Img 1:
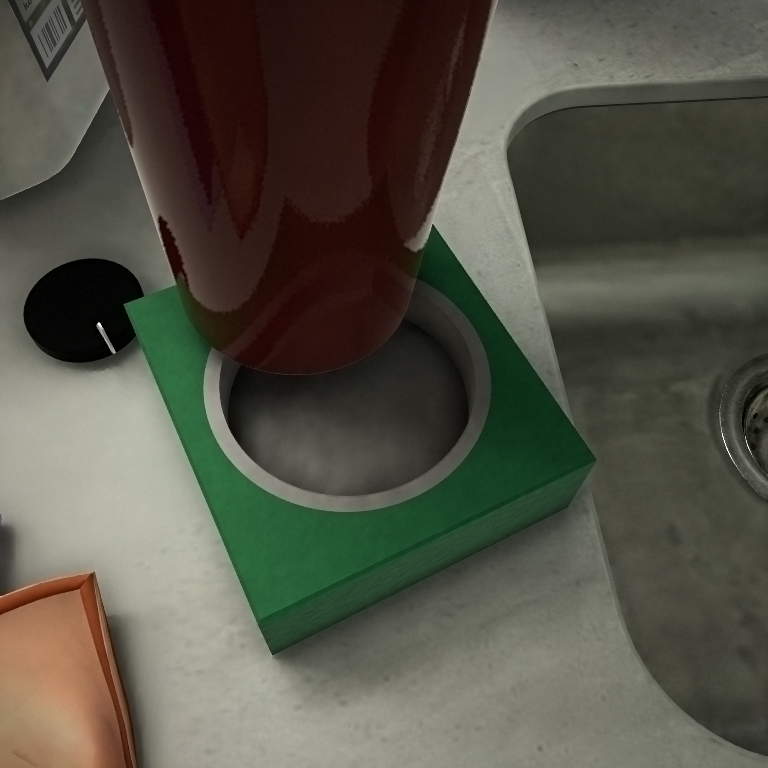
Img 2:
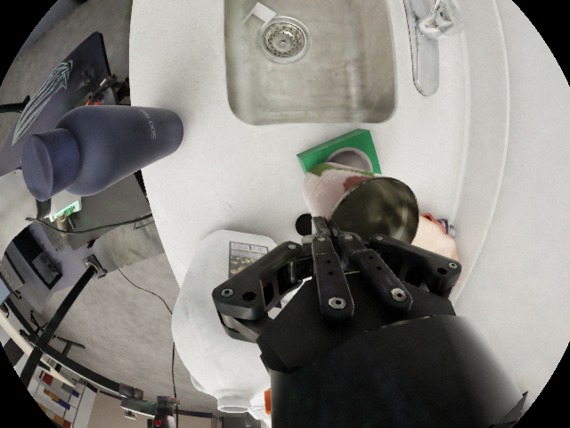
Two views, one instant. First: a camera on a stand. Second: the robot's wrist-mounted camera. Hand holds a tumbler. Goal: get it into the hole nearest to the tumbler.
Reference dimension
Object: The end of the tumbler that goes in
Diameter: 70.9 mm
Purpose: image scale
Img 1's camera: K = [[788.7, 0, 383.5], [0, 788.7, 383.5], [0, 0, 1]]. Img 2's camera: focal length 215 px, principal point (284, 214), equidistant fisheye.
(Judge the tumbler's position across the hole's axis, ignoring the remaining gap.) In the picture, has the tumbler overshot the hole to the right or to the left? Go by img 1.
It has overshot to the left.
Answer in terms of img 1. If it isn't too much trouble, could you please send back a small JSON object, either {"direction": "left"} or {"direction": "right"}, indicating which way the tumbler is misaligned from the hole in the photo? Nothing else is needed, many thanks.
{"direction": "left"}
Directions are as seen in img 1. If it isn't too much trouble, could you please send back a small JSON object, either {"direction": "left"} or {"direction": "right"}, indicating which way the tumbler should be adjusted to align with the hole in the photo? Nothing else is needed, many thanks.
{"direction": "right"}
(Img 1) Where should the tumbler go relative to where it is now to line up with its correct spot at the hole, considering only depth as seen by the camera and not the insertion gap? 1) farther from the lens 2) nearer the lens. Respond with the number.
2
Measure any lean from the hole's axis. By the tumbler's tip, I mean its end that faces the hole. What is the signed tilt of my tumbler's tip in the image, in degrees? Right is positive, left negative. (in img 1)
-3°
